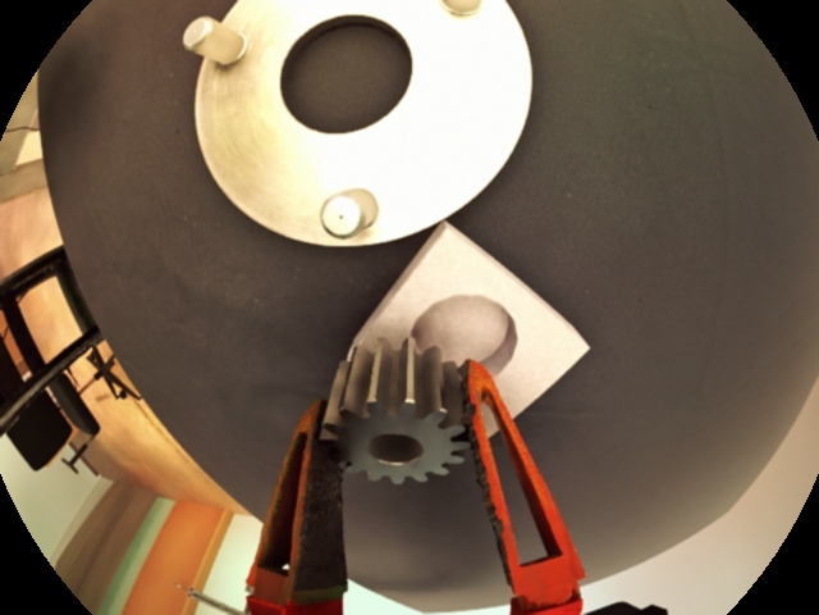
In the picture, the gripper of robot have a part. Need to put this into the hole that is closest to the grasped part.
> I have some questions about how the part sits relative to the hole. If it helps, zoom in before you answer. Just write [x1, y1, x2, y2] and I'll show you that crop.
[230, 190, 590, 550]
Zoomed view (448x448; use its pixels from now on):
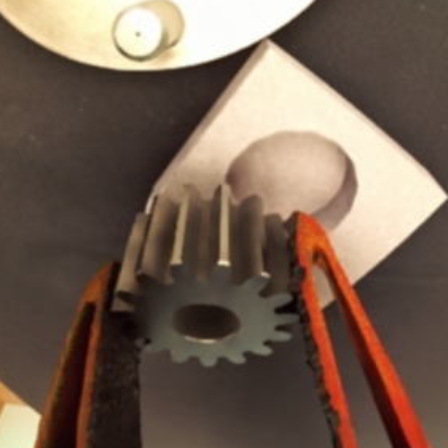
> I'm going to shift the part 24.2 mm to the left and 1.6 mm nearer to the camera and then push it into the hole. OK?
Not yet. That move goes the wrong way. Tilt the part's tail end 4° nearer to the camera, pivoting on its leading end. Move the part 24.2 mm to the right and 1.6 mm nearer to the camera. Then guide it straight in.
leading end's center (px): (209, 245)
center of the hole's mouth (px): (291, 193)
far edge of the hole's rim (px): (289, 246)
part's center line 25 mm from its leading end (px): (205, 322)
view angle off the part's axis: 45°
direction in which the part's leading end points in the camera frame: [0.01, -0.49, 0.87]
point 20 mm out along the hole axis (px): (298, 233)
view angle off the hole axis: 33°
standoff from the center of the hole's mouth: 22.0 mm
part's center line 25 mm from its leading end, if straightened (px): (201, 317)
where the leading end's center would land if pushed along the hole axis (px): (214, 201)
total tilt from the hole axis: 5°
